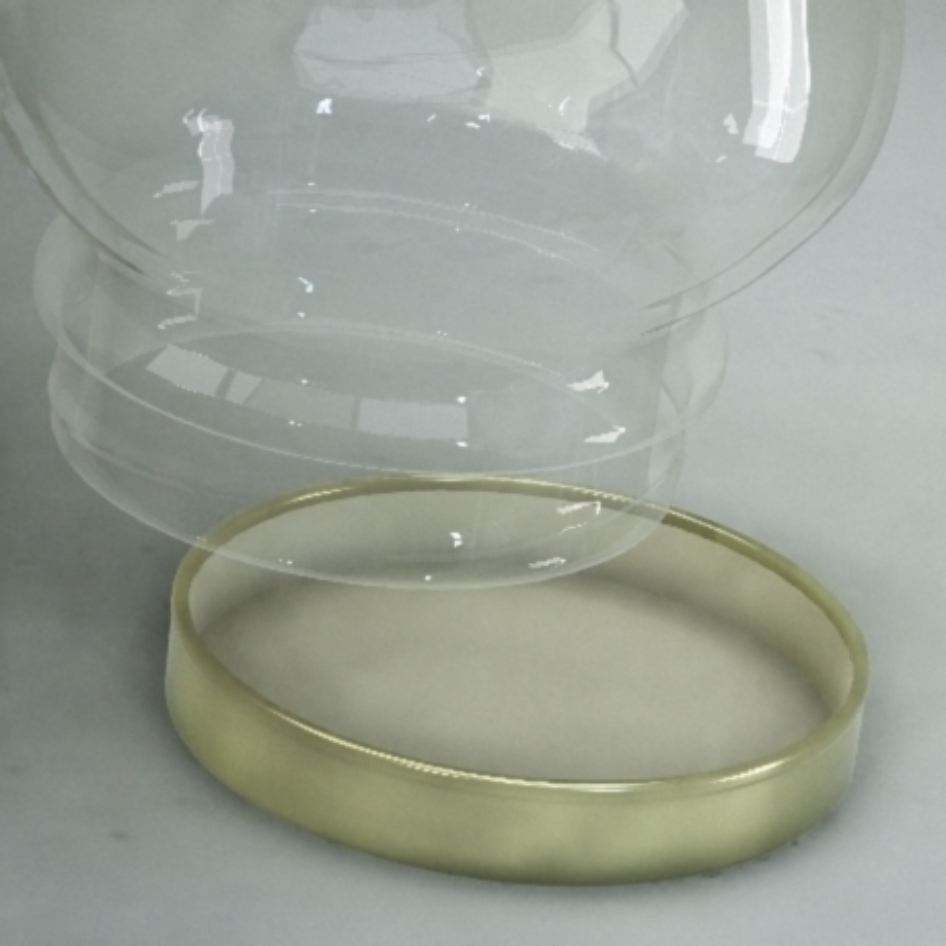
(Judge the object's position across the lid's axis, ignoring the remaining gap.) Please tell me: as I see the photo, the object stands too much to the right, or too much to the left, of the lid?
Too much to the left
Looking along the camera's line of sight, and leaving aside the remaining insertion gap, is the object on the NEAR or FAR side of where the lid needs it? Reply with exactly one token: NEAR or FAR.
FAR
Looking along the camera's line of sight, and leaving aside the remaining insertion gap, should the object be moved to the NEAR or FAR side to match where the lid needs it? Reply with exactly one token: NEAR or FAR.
NEAR
